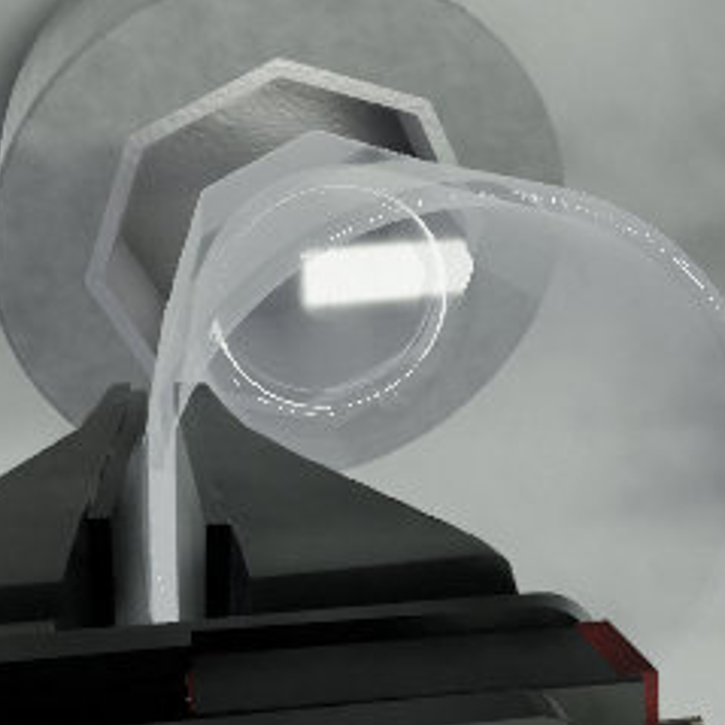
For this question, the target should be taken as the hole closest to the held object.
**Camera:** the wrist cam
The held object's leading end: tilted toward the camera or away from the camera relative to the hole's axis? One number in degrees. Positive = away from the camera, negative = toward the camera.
10
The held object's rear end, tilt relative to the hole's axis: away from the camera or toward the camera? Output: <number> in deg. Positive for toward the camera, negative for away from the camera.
10
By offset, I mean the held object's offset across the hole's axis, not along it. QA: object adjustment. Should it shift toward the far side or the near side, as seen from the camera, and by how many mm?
Near side, 6.6 mm
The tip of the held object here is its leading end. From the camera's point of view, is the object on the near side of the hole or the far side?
The far side.
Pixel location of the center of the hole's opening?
[290, 252]
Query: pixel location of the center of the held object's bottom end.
[325, 285]
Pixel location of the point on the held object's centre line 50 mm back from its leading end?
[388, 382]
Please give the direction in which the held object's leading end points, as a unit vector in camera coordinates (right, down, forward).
[-0.18, -0.23, 0.96]
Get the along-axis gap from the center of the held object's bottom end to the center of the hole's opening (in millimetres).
6.5 mm
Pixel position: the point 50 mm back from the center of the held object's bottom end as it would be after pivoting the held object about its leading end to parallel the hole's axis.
[388, 432]
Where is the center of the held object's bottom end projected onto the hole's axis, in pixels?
[296, 267]
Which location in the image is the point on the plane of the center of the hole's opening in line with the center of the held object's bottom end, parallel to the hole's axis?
[318, 270]
